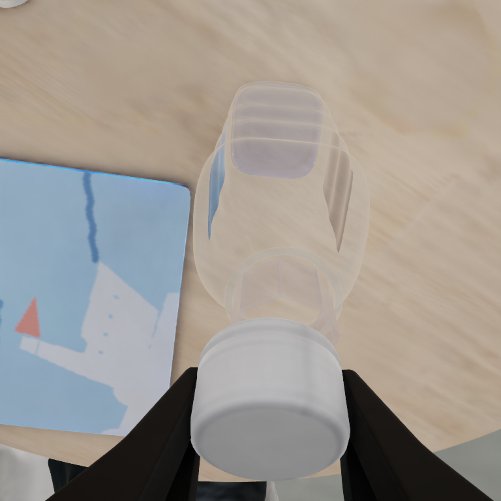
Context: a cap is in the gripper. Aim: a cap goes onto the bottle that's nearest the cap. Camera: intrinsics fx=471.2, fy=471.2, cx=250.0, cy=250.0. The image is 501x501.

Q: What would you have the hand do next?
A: Tilt the cap's back end 10.8° towards the camera, pivoting on its leading end. Move the cap 3 mm right and 1 mm towards the camera. Then slide it straight on.
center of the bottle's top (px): (283, 339)
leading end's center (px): (269, 359)
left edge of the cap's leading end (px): (203, 359)
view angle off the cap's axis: 52.0°
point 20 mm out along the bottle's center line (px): (286, 401)
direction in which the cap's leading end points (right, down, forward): [0.04, -0.63, 0.78]
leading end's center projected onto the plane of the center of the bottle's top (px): (269, 344)
